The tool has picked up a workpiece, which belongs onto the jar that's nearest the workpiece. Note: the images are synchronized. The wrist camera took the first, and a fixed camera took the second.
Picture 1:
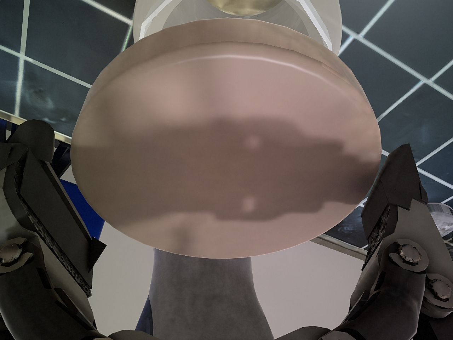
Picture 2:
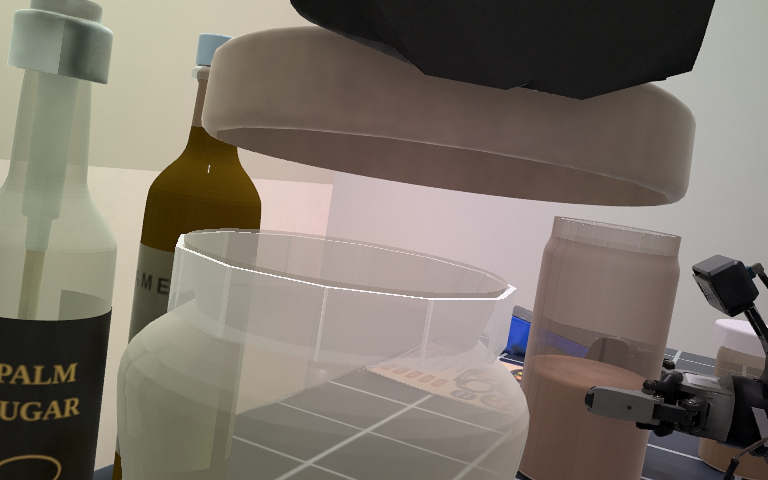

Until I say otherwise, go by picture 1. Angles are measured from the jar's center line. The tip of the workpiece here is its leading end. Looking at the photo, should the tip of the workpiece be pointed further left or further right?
It should be pointed further right.
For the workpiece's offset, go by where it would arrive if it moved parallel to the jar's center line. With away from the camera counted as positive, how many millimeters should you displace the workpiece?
-17.4 mm
